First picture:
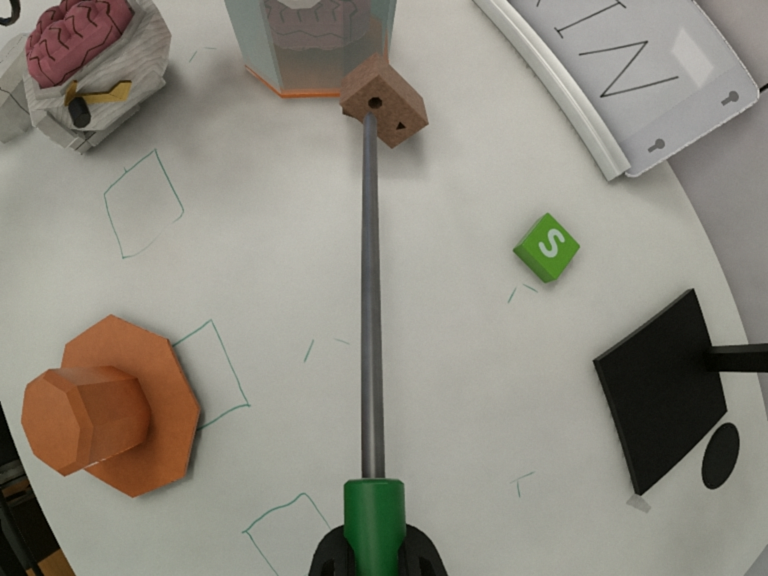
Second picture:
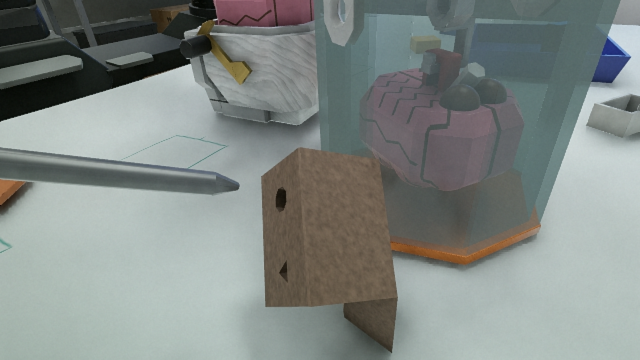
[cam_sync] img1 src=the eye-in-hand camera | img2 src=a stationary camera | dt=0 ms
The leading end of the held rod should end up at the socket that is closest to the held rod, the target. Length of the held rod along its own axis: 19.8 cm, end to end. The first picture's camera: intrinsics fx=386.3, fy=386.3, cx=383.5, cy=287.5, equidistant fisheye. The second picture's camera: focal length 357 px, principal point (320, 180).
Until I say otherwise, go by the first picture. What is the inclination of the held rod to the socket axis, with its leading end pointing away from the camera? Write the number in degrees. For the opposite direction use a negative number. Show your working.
Leading end at (369, 113)
50 mm back along its center line: (369, 183)
If it were straight, that would be at (372, 183)
The difference has a component of 0.7 px toward the camera
At about 1.88 px/mm, that's 0.7 / 1.88 = 0.4 mm
Its back end leans asin(0.4 / 50) = 0° that way
So: 0
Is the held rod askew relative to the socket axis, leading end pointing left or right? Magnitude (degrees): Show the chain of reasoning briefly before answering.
Leading end at (369, 113)
50 mm back along its center line: (369, 183)
If it were straight, that would be at (372, 183)
The difference has a component of 2.5 px left
At about 2.62 px/mm, that's 2.5 / 2.62 = 1.0 mm
Its back end leans asin(1.0 / 50) = 1° that way, so its leading end points right
So: Right, 1 degree
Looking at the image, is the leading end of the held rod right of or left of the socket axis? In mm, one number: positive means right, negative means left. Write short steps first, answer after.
Leading end at (369, 113), socket at (375, 103)
Gap along the axis ≈ 12.0 mm
Pushed straight in, it lands at (369, 100)
Its miss has a component of 5.7 px left
Scale that way ≈ 2.01 px/mm
Offset = 5.7 / 2.01 = 2.8 mm
So: -2.8
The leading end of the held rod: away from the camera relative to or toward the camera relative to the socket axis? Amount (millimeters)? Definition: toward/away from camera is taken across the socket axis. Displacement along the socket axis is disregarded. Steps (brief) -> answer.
The first picture: leading end at (369, 113), socket at (375, 103)
The second picture: leading end at (238, 186), socket at (280, 199)
Let g be the gap along the axis, d the offset away from the first picture's camera, and s the offset to the right in the first picture
s ≈ -2.8 mm
In the first picture it looks 4.7 mm out along the axis: 0.52 g + 0.85 d + 0.01 s = 4.7
In the second picture it looks 11.6 mm out along the axis: 0.91 g + 0.17 d - 0.39 s = 11.6
Solving: g = 11.9 mm, d = -1.7 mm
So: Toward, 1.7 mm
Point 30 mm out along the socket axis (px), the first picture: (377, 137)
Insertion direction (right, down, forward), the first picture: [-0.04, -0.86, 0.51]
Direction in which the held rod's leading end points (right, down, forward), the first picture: [-0.03, -0.85, 0.52]
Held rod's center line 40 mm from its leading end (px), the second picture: (58, 168)
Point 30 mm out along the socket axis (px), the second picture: (167, 192)
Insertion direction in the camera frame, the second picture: [0.85, 0.09, 0.52]
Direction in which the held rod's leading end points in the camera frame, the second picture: [0.86, 0.10, 0.50]
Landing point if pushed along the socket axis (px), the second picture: (278, 189)
